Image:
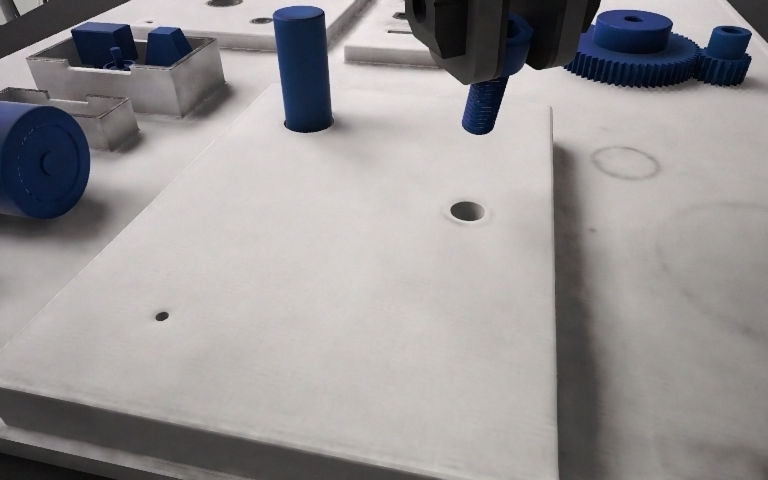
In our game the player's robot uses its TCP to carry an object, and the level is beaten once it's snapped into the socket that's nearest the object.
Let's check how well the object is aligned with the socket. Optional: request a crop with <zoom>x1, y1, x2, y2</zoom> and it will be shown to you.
<zoom>360, 20, 610, 270</zoom>
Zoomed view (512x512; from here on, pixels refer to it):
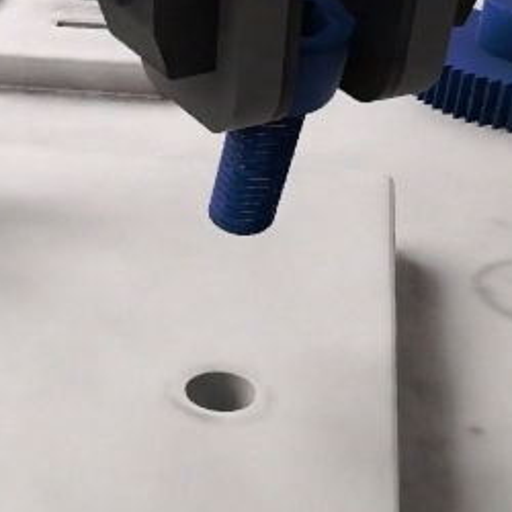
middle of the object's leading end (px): (240, 215)
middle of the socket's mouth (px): (221, 390)
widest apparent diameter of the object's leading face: 66 px
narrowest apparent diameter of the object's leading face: 45 px
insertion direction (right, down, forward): [0.01, 0.80, 0.60]
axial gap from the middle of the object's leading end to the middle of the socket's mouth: 20.2 mm
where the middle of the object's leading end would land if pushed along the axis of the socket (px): (227, 354)
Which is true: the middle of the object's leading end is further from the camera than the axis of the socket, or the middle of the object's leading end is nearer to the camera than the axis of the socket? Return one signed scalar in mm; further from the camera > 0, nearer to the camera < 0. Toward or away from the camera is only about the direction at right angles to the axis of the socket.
8.9
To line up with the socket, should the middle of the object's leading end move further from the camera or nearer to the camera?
nearer
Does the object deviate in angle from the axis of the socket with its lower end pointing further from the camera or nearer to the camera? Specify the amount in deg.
17° further
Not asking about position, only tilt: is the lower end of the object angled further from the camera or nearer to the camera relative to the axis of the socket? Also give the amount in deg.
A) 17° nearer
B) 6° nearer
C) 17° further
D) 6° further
C
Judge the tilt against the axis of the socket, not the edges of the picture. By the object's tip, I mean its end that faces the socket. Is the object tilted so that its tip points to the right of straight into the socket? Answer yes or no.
no
